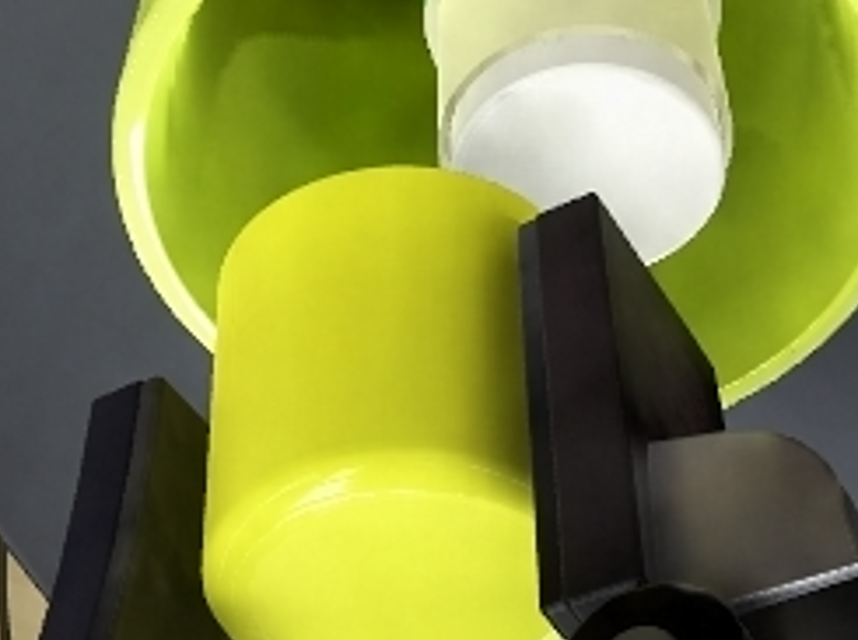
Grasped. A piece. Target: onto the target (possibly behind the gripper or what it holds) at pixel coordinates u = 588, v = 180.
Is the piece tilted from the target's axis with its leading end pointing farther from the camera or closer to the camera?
Closer
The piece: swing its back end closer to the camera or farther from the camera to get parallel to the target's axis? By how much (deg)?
Closer, 5 degrees
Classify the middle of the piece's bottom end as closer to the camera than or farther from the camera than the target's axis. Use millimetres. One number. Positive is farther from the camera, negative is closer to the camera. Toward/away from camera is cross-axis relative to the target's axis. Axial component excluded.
1.4
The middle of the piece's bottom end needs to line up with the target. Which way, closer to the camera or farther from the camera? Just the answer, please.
Closer
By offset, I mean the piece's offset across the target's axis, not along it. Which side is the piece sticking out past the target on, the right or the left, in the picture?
left
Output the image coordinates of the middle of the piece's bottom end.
(399, 294)
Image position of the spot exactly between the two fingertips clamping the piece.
(404, 378)
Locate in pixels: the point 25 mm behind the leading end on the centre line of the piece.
(407, 544)
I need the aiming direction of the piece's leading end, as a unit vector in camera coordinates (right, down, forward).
[-0.02, -0.66, 0.75]
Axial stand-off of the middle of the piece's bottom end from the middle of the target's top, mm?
12.7 mm
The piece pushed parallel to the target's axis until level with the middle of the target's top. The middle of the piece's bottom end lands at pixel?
(401, 198)
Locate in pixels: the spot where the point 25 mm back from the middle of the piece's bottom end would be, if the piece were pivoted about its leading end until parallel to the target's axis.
(393, 526)
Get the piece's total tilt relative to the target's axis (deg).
6 degrees
